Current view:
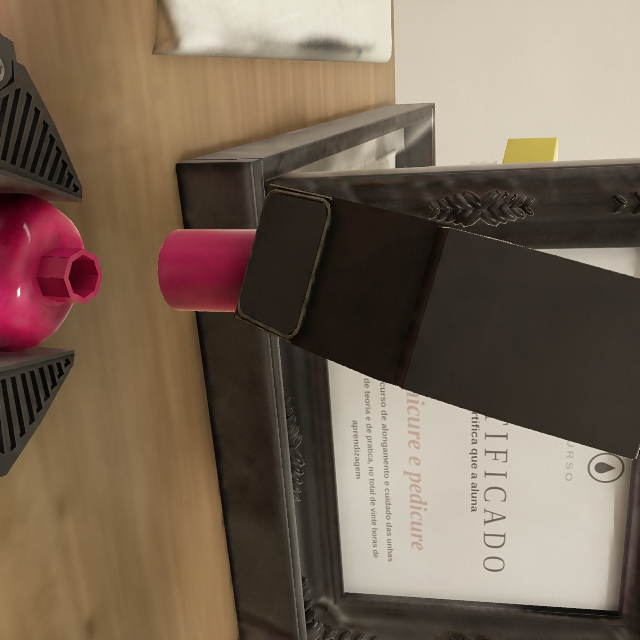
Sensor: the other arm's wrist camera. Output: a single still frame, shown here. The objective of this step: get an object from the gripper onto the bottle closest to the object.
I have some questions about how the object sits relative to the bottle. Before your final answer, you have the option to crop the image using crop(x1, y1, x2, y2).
crop(0, 80, 360, 440)
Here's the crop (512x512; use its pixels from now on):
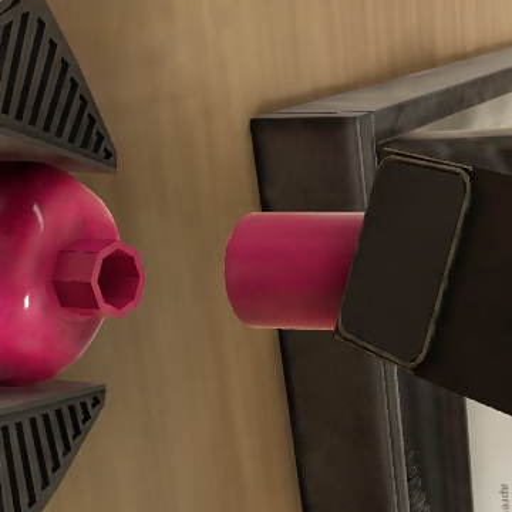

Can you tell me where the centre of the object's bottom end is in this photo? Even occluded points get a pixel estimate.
[251, 270]

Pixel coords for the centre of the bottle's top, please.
[119, 279]

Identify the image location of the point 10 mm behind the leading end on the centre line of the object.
[310, 271]

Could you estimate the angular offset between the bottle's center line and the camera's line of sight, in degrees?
49

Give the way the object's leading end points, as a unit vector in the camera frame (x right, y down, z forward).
[-0.95, -0.03, 0.30]

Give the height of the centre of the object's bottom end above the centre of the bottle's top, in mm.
31.1

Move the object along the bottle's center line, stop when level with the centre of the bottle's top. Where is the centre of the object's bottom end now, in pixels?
[94, 262]

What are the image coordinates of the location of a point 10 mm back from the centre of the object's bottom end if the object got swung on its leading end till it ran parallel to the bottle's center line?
[307, 273]

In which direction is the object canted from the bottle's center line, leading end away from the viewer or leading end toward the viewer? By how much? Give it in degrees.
5 degrees toward

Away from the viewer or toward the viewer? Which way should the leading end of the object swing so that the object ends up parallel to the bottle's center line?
away

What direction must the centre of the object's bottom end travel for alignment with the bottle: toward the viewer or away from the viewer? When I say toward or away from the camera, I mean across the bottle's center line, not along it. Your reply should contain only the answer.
away

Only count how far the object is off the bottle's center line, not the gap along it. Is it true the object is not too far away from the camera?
Yes
